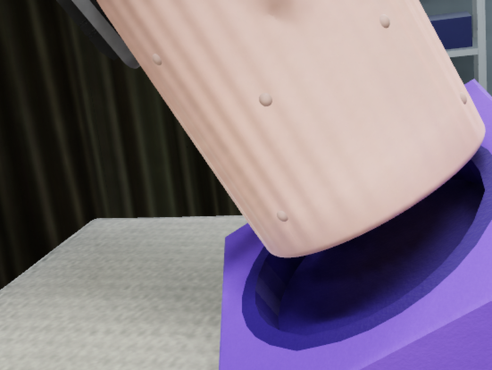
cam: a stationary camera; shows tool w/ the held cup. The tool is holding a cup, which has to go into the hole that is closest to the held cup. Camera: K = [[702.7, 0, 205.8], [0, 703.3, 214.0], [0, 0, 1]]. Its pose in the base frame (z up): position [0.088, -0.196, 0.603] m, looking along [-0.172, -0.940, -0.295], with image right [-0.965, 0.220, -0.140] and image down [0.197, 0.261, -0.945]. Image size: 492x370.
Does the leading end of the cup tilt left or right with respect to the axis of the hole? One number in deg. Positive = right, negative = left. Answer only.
-5
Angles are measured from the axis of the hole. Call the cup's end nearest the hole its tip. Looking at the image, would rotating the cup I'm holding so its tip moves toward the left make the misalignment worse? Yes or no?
Yes
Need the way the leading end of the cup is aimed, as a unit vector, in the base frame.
[-0.39, 0.18, -0.90]
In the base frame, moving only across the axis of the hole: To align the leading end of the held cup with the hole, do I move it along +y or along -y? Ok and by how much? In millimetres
+y, 1.4 mm
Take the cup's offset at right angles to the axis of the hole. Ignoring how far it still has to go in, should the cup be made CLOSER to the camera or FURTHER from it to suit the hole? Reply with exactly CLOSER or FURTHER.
CLOSER
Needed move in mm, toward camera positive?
3.6 mm
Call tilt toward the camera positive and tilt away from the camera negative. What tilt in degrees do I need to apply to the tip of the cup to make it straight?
-12°
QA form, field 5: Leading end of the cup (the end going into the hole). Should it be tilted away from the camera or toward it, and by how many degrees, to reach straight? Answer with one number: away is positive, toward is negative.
12°
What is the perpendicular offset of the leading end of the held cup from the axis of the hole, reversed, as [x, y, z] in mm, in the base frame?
[10.1, 1.4, -5.9]
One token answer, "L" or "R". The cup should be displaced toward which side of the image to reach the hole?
L
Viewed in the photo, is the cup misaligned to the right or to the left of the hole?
Right
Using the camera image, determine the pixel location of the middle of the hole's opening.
[359, 235]
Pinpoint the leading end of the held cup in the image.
[372, 190]
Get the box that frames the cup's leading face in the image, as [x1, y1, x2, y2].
[270, 124, 487, 260]
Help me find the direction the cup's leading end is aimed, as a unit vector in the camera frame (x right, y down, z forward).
[0.54, 0.82, 0.16]
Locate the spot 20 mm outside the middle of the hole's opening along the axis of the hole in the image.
[324, 188]
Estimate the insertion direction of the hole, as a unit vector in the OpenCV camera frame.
[0.61, 0.72, 0.35]
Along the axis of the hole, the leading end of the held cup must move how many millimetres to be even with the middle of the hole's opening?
8.3 mm
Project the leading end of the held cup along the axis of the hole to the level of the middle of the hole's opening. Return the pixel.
[386, 209]
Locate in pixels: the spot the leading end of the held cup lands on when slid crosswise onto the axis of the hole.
[345, 216]
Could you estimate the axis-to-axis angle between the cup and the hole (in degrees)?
13 degrees
